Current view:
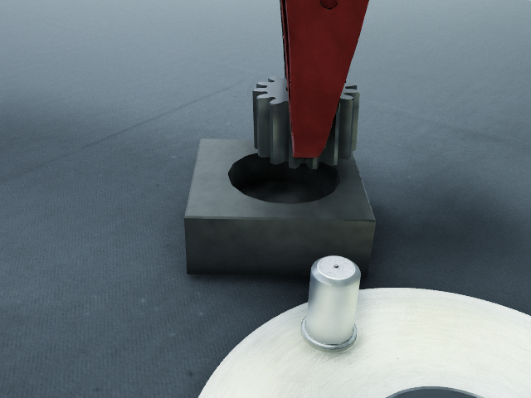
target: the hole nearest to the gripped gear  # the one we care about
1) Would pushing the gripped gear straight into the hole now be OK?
No. Tilt the gripped gear's tail end 3° to the right, pivoting on its bottom. Shift the gripped gear 8 mm to the left and 16 mm toward the viewer. Then push it straight in.
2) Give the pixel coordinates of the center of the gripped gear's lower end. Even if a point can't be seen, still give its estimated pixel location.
[304, 147]
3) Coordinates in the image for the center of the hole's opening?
[284, 174]
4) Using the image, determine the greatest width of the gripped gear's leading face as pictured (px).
101
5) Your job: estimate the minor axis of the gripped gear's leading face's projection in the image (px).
43
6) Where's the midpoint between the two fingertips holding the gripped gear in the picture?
[296, 133]
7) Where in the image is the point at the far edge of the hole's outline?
[286, 150]
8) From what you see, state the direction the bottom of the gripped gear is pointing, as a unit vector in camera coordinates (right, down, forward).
[0.02, 0.86, 0.51]
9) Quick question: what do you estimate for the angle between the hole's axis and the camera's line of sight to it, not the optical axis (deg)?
62
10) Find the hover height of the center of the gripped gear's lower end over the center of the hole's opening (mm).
5
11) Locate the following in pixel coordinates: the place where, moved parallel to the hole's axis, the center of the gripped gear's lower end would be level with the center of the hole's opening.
[304, 158]
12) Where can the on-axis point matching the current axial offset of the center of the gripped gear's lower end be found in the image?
[284, 163]
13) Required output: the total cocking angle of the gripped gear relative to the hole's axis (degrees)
3
